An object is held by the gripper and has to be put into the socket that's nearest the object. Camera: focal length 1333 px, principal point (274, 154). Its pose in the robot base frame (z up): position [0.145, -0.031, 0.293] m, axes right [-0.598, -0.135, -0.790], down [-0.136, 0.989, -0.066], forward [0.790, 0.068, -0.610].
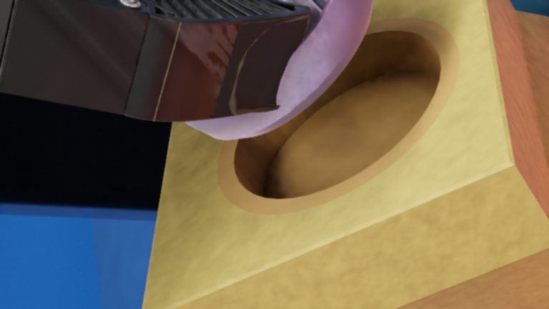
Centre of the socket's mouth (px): (334, 111)
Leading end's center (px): (294, 58)
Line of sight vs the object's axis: 65.0°
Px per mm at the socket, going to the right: 3.6
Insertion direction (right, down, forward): [0.52, 0.69, 0.51]
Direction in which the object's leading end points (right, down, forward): [0.66, 0.60, 0.46]
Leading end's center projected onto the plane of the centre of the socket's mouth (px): (331, 111)
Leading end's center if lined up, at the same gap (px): (296, 57)

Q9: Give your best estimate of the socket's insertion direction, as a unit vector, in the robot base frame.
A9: [0.00, 0.65, -0.76]

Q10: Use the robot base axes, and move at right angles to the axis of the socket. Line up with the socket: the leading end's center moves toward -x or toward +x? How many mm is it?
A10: -x, 1 mm

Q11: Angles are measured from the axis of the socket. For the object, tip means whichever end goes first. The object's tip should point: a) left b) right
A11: a

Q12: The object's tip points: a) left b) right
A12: b

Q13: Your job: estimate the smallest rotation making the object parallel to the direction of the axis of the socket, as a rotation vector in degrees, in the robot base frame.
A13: [8, -5, -4]
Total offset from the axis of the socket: 1 mm
